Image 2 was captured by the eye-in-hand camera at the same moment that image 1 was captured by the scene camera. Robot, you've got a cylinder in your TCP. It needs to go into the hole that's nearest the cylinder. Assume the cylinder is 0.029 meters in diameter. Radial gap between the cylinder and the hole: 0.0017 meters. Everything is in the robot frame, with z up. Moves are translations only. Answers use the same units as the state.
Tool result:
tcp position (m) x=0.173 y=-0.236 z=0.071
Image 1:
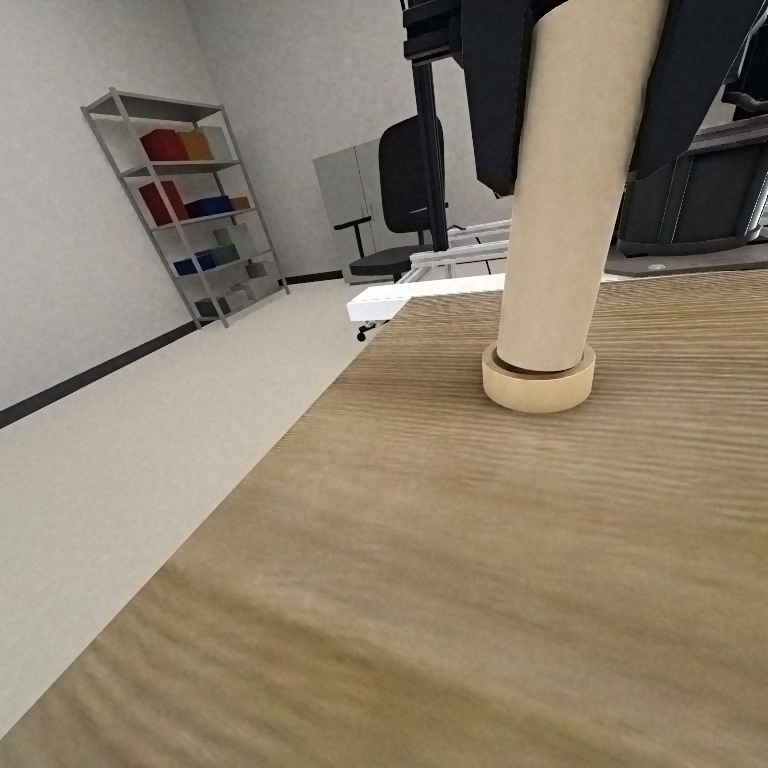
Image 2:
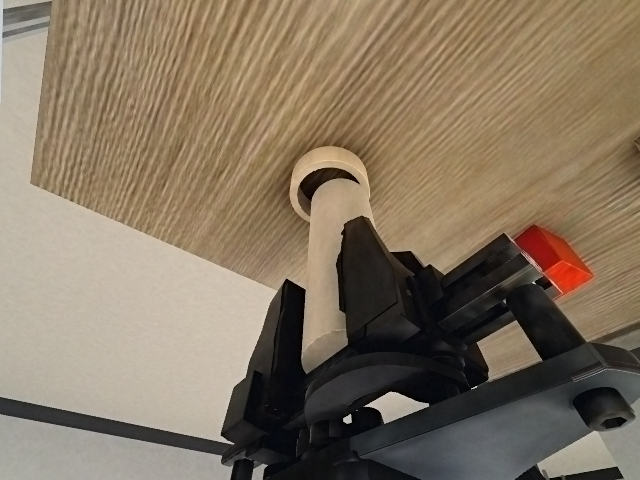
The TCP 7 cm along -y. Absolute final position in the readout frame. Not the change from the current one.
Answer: x=0.173 y=-0.306 z=0.071
